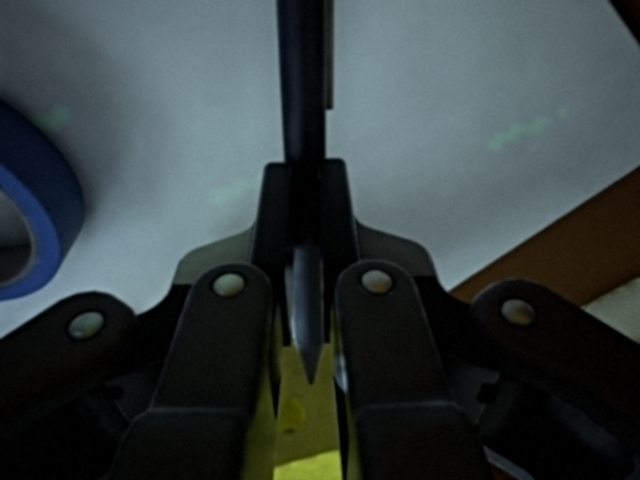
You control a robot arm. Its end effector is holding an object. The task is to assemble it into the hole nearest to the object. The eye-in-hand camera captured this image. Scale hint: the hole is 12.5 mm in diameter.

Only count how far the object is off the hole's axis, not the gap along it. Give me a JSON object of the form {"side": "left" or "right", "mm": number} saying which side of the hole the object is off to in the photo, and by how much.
{"side": "right", "mm": 8.9}
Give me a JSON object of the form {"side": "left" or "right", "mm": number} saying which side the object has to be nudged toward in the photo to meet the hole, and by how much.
{"side": "left", "mm": 8.9}
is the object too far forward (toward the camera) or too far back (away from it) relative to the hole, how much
too far back, 1.1 mm
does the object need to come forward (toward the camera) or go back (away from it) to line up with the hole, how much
forward, 1.1 mm
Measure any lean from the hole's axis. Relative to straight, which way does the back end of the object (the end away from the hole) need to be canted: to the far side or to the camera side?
Camera side
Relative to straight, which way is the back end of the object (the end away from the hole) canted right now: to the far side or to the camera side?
Far side
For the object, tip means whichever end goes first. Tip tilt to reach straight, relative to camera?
14° away from the camera.
